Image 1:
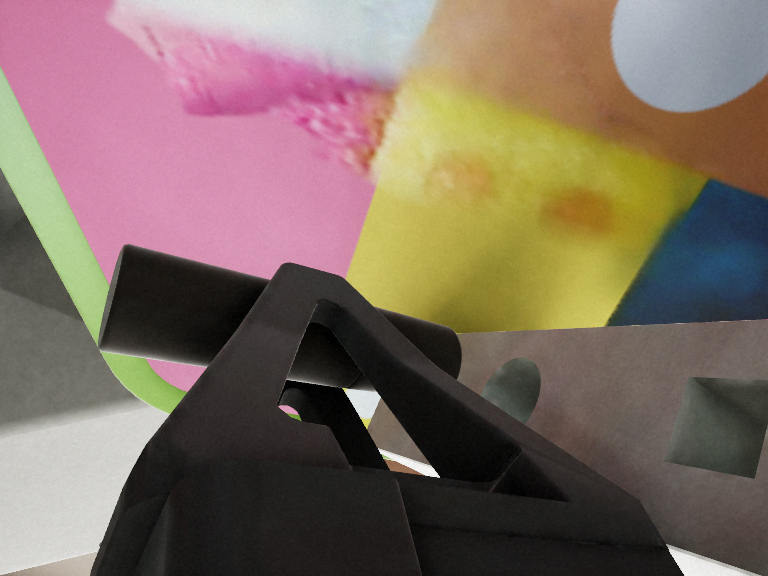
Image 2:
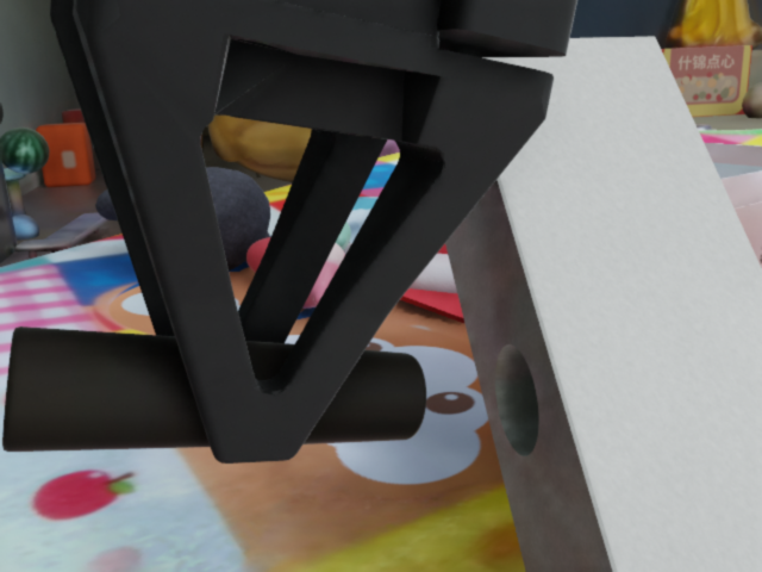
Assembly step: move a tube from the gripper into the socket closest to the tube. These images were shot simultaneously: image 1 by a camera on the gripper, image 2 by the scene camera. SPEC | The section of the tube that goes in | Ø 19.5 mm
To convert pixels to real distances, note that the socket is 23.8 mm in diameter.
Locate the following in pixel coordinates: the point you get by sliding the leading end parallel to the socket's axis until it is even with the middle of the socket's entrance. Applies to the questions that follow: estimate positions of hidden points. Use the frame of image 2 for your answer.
x=513, y=383
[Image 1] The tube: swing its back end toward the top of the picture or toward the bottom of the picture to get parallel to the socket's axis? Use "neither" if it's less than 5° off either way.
Up
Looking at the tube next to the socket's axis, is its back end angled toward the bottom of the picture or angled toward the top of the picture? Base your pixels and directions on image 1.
Down
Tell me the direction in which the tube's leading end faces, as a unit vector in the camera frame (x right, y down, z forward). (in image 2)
[0.90, 0.08, 0.42]
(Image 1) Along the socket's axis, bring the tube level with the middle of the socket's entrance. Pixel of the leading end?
x=513, y=404
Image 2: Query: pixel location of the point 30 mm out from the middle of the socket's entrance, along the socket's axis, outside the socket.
x=379, y=417
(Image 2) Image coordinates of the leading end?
x=407, y=396
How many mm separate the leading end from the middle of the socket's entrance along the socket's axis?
23.6 mm
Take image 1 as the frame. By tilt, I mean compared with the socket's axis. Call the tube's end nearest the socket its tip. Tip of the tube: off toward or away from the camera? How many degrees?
Away, 6°
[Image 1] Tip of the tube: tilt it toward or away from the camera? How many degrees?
Toward, 6°
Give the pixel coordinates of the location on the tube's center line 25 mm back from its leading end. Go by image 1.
x=348, y=344
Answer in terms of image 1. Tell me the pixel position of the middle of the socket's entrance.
x=506, y=398
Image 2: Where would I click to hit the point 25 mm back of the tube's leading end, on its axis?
x=293, y=394
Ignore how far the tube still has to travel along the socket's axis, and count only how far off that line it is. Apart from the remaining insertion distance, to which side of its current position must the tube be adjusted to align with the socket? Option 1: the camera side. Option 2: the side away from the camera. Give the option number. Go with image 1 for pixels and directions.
2
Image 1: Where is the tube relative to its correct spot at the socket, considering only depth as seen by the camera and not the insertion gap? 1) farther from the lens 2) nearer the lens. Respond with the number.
2
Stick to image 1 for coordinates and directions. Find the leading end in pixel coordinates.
x=441, y=363
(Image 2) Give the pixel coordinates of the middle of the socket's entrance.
x=515, y=399
